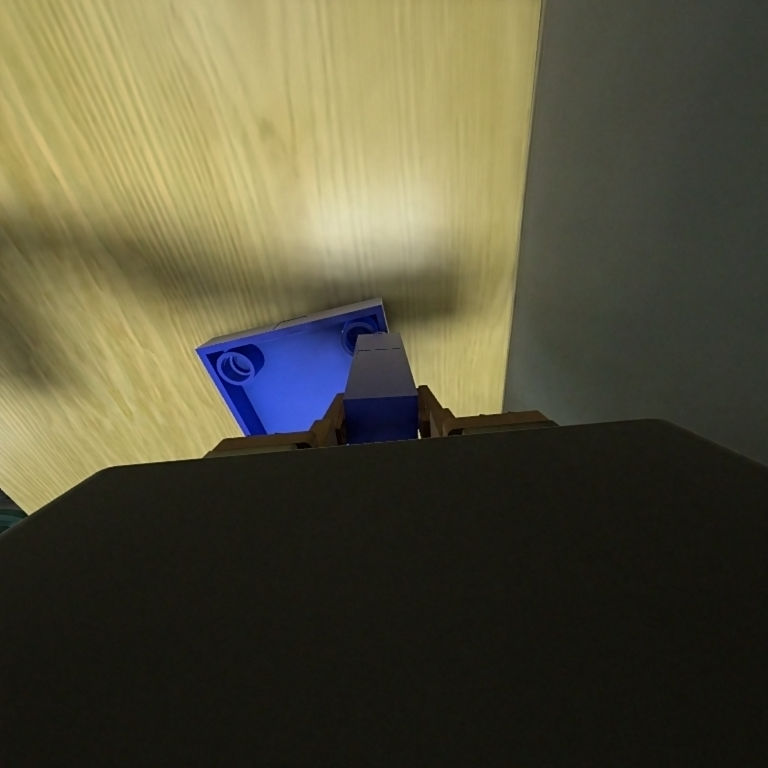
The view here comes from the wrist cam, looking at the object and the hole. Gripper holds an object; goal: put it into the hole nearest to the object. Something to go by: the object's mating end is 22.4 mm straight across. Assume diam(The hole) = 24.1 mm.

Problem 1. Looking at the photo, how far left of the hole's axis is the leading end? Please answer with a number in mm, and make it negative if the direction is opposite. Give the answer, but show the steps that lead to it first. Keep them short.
Leading end at (379, 343), hole at (359, 340)
Gap along the axis ≈ 9.7 mm
Pushed straight in, it lands at (379, 339)
Its miss has a component of 19.9 px right
Scale that way ≈ 1.2 px/mm
Offset = 19.9 / 1.2 = 16.6 mm
=> -16.6
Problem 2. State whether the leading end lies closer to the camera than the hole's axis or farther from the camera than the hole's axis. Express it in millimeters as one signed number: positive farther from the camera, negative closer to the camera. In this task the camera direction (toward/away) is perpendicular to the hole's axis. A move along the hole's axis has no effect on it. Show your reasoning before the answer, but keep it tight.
Leading end at (379, 343), hole at (359, 340)
Gap along the axis ≈ 9.7 mm
Pushed straight in, it lands at (379, 339)
Its miss has a component of 2.2 px closer to the camera
Scale that way ≈ 1.15 px/mm
Offset = 2.2 / 1.15 = 1.9 mm
=> -1.9
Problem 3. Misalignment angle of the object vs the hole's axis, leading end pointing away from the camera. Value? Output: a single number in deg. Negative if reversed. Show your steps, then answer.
Leading end at (379, 343)
50 mm back along its center line: (380, 365)
If it were straight, that would be at (380, 369)
The difference has a component of 4.2 px closer to the camera
At about 1.41 px/mm, that's 4.2 / 1.41 = 3.0 mm
Its tail end leans asin(3.0 / 50) = 3° that way, so its leading end points farther from the camera
=> 3
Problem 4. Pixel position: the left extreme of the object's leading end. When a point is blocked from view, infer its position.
(367, 342)
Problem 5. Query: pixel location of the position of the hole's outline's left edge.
(344, 339)
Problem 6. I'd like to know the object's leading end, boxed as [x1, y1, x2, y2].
[367, 331, 392, 355]
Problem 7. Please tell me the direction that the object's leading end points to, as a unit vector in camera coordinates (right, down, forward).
[-0.02, -0.41, 0.91]
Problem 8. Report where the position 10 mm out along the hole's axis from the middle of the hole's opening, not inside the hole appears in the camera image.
(359, 344)
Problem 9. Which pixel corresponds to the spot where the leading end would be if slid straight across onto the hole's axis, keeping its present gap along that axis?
(359, 344)
